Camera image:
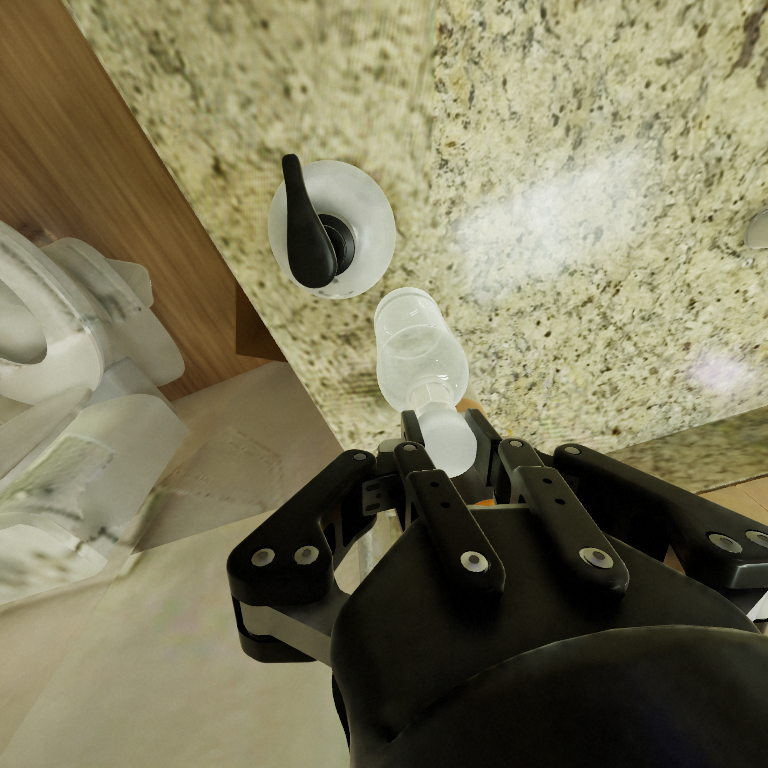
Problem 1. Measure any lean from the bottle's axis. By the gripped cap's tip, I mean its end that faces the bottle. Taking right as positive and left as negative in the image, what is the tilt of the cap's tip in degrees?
-3.6°

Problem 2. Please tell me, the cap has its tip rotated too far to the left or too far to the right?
Too far to the left.

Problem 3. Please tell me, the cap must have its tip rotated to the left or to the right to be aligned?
To the right.

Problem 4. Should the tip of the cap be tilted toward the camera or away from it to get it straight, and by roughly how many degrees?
Toward the camera, 12.1°

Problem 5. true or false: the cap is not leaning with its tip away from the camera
false

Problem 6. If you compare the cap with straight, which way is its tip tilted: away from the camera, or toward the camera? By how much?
Away from the camera, 12.1 degrees

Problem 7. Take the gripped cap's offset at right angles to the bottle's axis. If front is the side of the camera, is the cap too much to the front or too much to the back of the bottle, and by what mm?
Too much to the back, 1.9 mm.

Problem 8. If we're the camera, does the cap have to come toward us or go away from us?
toward us
